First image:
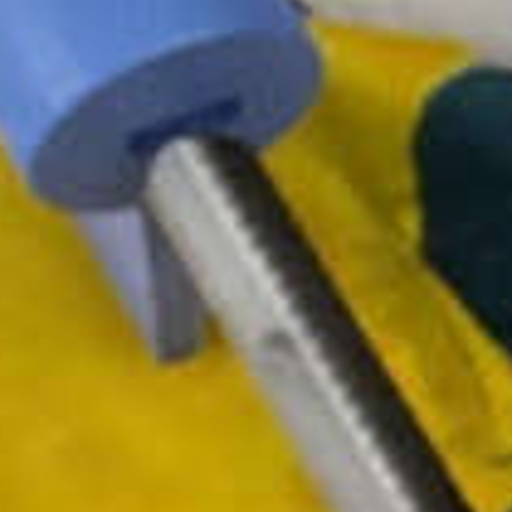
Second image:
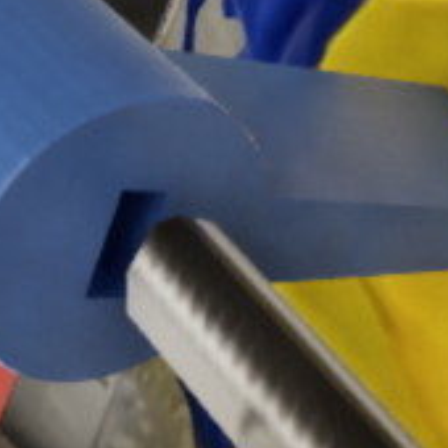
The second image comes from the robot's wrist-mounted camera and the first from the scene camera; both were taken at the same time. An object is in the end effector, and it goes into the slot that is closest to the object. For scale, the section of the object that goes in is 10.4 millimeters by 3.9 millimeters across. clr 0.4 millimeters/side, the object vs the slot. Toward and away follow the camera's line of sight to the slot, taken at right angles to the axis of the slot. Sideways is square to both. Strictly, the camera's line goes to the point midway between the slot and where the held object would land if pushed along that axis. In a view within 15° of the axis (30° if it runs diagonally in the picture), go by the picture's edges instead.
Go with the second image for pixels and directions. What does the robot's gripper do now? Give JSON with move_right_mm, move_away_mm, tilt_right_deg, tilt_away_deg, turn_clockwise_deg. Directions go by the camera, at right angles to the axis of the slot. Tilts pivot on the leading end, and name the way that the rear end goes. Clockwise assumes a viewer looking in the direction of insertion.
{"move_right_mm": -1.5, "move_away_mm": -2.6, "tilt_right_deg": 2, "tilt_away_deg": 2, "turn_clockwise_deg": -8}
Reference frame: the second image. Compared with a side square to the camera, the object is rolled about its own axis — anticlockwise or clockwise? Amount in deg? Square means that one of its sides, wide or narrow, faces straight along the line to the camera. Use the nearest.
30 degrees anticlockwise
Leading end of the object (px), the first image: (185, 149)
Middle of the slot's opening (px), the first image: (184, 126)
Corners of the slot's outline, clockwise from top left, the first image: (127, 135), (240, 94), (238, 118), (128, 158)
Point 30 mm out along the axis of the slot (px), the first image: (342, 389)
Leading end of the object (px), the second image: (157, 252)
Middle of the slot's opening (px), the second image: (125, 244)
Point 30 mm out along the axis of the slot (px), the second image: (311, 437)
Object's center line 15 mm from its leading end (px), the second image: (237, 344)
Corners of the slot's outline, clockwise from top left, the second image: (122, 190), (167, 191), (128, 297), (83, 298)
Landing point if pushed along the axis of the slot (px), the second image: (152, 247)
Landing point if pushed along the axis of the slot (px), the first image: (181, 142)
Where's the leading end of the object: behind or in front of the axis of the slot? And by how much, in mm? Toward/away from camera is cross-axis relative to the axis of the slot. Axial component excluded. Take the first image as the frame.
2.8 mm behind
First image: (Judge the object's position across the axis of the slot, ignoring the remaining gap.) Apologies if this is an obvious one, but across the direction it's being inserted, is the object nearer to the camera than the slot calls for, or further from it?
further
